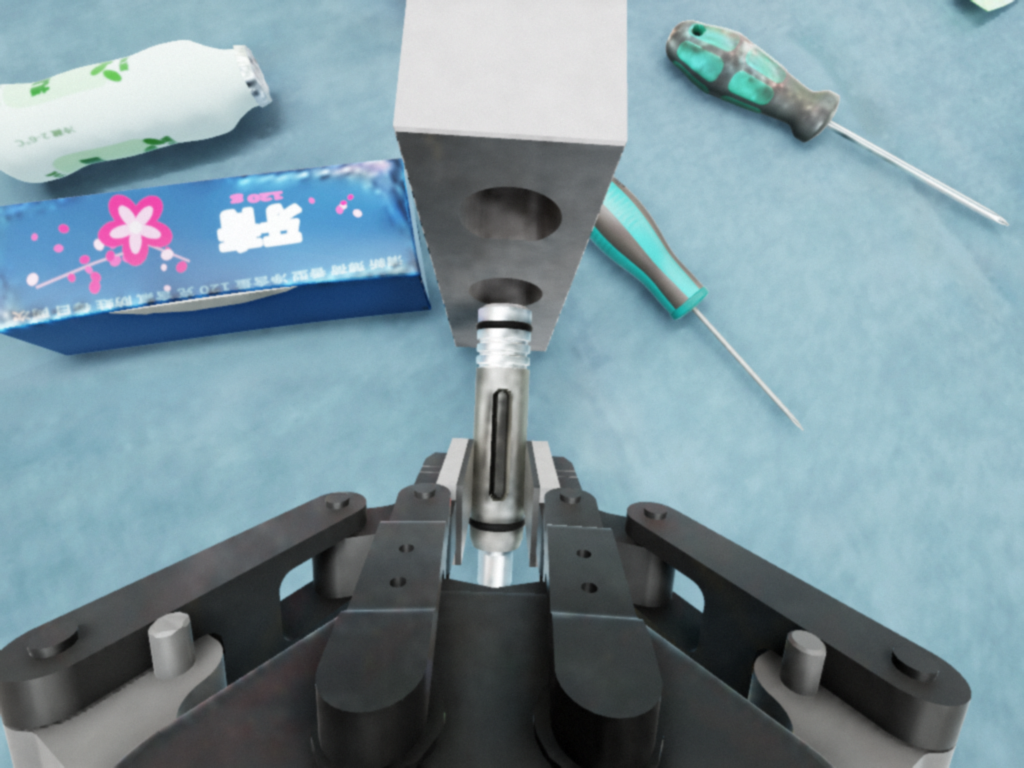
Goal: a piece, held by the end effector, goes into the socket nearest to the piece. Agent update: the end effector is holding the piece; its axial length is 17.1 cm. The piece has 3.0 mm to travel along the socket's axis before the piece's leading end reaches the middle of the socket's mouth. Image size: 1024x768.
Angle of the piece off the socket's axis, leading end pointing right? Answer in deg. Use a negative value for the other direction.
-0.7
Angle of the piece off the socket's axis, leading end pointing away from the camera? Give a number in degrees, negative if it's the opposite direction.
-10.6
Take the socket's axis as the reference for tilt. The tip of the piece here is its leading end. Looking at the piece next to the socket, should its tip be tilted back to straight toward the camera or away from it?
Its tip should be tilted back away from the camera.
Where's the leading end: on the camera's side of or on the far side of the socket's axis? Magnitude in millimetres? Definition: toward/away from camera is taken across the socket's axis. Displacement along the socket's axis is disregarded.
Far side, 4.0 mm
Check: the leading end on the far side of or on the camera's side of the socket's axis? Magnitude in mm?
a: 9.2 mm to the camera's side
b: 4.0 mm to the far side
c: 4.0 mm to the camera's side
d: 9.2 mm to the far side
b
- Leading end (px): (505, 306)
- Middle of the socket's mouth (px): (505, 293)
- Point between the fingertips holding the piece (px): (498, 477)
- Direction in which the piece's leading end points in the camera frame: [0.04, -1.00, 0.02]
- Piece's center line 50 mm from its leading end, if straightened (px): (497, 462)
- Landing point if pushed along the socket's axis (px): (505, 298)
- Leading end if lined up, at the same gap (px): (505, 302)
